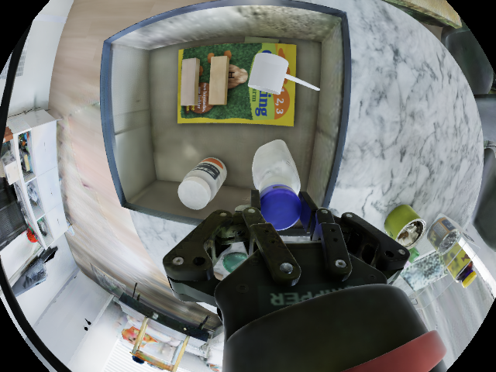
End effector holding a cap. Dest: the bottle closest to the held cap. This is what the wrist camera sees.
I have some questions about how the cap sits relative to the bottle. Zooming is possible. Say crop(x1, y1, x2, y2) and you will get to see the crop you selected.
crop(230, 140, 330, 240)
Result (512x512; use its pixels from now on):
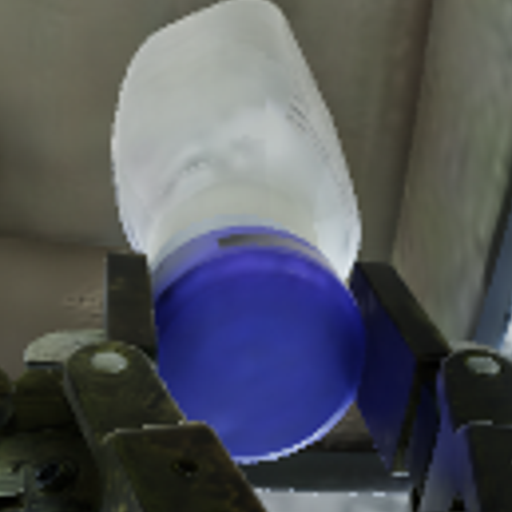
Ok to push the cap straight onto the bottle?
No. Swing the cap's tail end 7.9 deg left and 6.4 deg to the far side, pivoting on its leading end. Shift the cap 1.0 mm left and 2.9 mm to the far side. Then push it straight on.
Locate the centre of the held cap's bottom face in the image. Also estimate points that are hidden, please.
(240, 325)
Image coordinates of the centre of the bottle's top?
(235, 296)
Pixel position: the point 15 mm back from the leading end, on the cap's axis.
(253, 362)
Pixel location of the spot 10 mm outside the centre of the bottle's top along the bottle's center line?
(235, 322)
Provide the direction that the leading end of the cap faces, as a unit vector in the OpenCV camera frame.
[0.01, -0.32, 0.95]
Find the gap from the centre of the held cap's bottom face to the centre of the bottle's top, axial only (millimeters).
16.3 mm
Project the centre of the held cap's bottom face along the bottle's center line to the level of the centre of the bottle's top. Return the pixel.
(240, 283)
